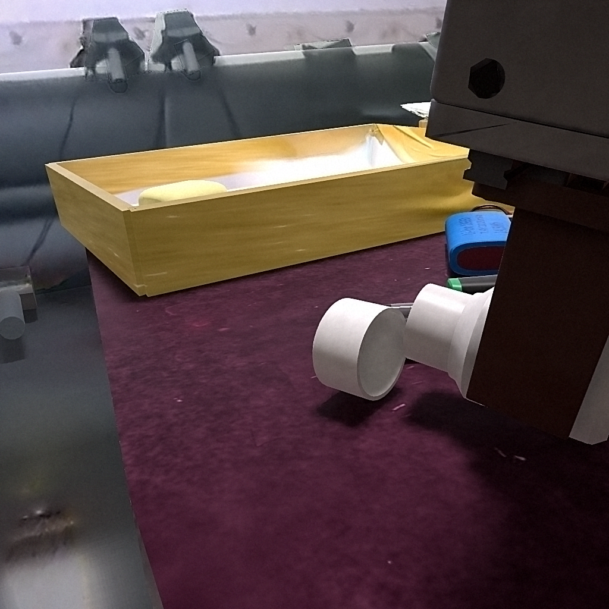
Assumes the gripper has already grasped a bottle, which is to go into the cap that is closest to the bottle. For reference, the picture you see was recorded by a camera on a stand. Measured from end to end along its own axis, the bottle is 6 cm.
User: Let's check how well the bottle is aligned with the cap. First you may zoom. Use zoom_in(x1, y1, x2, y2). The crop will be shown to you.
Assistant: zoom_in(279, 130, 609, 460)
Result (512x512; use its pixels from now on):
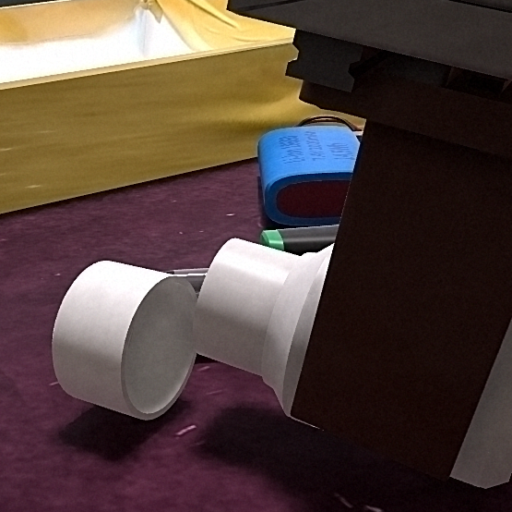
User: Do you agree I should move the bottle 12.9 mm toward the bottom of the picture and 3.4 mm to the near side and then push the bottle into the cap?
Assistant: Not yet. Tilt the bottle's rear end 4.3° toward the top of the picture and 8.9° to the near side, pivoting on its leading end. Then make that move, and push it straight in.
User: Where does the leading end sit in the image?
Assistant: [219, 296]
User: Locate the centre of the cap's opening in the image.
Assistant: [162, 348]
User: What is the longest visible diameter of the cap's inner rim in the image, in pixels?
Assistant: 134 px
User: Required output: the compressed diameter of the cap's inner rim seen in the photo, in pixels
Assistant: 66 px
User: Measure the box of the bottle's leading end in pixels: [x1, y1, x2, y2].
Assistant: [192, 238, 244, 354]
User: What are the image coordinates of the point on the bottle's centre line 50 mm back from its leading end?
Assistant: [477, 378]
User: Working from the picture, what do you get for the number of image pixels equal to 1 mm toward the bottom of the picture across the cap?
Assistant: 4.9
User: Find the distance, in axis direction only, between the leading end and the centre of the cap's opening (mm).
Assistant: 7.9 mm
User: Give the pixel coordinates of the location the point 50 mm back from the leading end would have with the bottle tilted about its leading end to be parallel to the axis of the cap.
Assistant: [477, 355]
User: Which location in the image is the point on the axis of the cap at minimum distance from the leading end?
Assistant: [196, 357]
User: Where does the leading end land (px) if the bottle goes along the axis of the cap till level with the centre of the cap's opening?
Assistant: [185, 289]
